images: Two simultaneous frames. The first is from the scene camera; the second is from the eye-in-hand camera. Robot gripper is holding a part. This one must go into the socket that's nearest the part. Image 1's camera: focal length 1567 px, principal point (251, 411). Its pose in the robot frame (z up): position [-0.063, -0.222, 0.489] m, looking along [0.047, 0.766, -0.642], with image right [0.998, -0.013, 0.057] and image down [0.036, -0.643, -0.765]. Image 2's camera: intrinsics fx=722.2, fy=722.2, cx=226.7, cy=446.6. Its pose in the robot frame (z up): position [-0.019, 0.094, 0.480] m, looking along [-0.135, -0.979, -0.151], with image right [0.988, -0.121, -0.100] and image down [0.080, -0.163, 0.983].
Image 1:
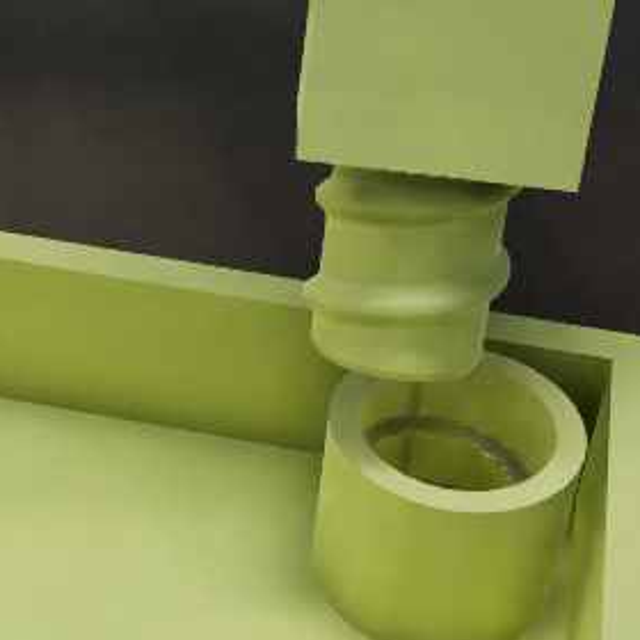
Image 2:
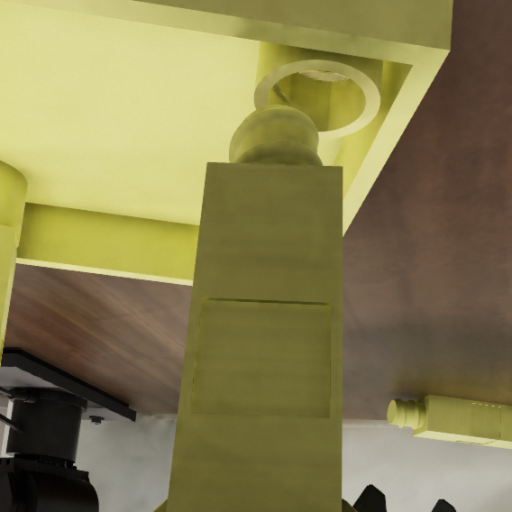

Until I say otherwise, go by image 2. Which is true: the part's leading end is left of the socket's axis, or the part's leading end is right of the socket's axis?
left
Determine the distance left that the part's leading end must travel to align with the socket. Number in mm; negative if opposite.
-8.9
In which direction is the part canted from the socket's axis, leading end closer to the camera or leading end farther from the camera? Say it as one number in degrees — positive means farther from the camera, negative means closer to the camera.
17
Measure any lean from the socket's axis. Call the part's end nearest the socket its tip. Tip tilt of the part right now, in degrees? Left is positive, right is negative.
+2°
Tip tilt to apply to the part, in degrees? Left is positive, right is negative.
-2°
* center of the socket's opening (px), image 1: (457, 423)
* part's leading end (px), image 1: (395, 350)
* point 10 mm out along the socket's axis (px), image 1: (469, 359)
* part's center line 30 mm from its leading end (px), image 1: (434, 102)
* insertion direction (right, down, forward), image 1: [-0.06, 0.76, 0.64]
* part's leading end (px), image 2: (277, 137)
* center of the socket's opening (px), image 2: (316, 102)
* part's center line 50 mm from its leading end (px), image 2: (268, 297)
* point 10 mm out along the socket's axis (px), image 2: (313, 139)
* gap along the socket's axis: 10.3 mm
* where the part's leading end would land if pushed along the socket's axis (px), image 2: (281, 100)
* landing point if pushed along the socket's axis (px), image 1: (386, 416)
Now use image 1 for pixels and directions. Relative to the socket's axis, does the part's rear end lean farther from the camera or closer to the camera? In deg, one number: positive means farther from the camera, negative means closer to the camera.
17
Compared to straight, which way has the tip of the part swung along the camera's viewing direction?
Toward the camera
